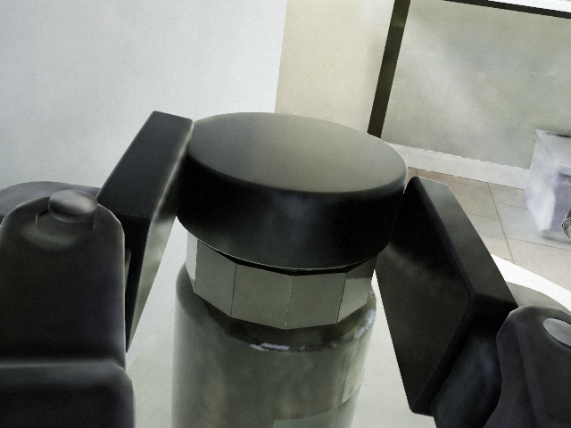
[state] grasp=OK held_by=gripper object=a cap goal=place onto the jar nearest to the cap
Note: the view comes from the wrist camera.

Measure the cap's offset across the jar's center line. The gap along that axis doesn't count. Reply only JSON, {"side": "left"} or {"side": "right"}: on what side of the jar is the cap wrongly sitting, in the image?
{"side": "left"}
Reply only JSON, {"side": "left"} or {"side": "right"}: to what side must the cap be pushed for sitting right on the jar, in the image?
{"side": "right"}
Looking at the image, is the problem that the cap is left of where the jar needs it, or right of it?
It's left of it.
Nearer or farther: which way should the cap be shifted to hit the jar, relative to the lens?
Nearer
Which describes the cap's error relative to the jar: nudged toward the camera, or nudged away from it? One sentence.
It's nudged away from the camera.
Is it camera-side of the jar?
No.
